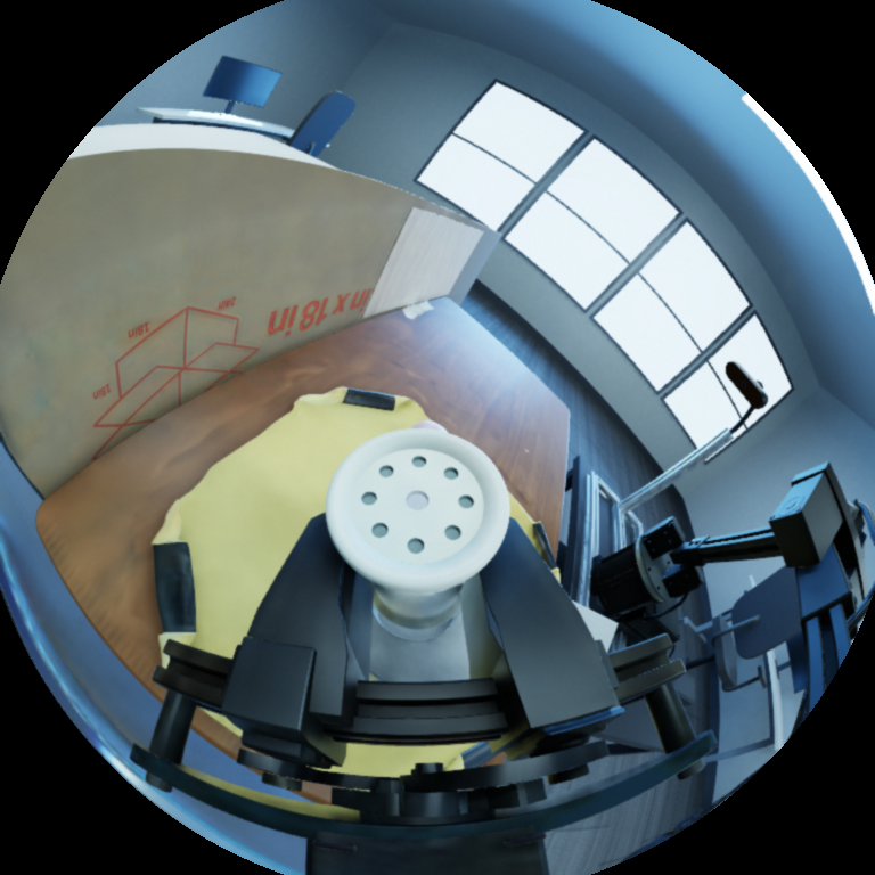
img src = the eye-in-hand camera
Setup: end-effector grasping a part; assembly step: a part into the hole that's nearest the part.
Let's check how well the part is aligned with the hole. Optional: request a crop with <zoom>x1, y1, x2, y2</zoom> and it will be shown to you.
<zoom>300, 470, 530, 700</zoom>
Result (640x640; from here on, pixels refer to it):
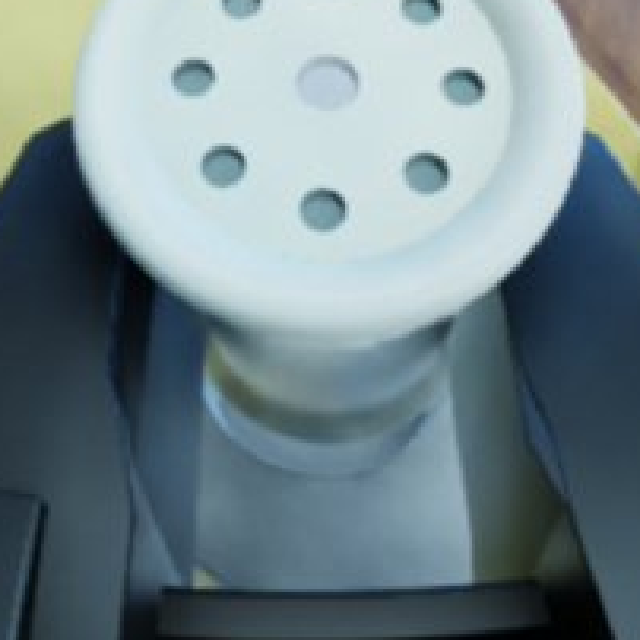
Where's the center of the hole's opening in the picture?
[325, 349]
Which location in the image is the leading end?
[330, 307]
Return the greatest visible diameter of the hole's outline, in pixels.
260 px
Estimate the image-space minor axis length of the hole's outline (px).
245 px
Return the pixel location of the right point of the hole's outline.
[454, 350]
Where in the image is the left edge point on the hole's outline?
[195, 341]
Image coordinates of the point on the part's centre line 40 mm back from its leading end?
[328, 145]
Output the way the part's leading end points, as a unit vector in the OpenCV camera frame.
[-0.05, 0.66, 0.75]
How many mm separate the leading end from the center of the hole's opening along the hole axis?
Unclear when looking along the axis: about 21 to 34 mm. A side view would help.
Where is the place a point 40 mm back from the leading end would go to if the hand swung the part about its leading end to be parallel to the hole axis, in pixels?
[341, 165]
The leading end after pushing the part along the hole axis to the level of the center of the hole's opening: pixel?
[327, 347]
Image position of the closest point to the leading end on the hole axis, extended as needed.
[327, 310]
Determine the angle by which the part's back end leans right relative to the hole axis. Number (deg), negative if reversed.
-1
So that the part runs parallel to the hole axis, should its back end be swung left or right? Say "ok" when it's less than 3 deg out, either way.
ok
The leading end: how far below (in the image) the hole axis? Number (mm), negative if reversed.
-0.3
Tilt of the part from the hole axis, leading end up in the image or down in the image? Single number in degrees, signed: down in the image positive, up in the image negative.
2
